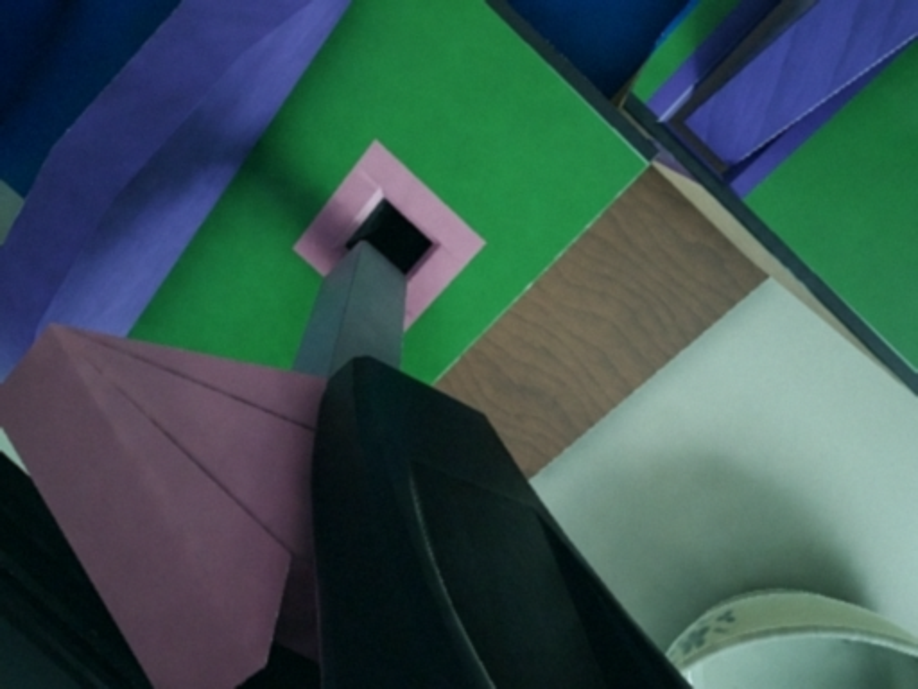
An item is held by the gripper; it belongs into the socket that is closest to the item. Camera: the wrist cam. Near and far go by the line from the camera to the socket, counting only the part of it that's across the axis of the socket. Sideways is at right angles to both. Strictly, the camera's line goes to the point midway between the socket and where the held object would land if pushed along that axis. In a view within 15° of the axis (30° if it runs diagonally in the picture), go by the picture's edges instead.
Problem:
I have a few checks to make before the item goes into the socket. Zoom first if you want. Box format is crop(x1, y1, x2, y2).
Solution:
crop(260, 150, 520, 410)
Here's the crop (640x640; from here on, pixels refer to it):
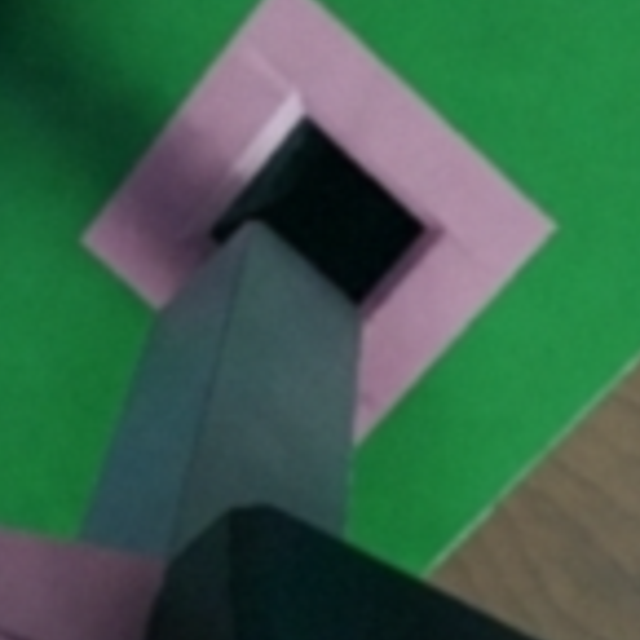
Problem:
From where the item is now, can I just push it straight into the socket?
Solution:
No. Tilt the item's rear end 17° toward the top of the picture and 5° to the far side, pivoting on its leading end. Roll it 5° counterclockwise, as seen from its rear end. Move the item 1.7 mm toward the top of the picture and 4.4 mm to the near side. Then guide it straight in.
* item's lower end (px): (264, 292)
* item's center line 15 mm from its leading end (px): (241, 398)
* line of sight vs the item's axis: 25°
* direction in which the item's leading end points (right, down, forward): [-0.04, -0.52, 0.85]
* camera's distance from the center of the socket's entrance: 10.6 cm
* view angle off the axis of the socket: 21°
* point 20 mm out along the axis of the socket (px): (201, 296)
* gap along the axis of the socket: 1.7 mm
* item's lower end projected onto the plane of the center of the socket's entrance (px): (272, 286)
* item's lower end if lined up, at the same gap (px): (302, 238)
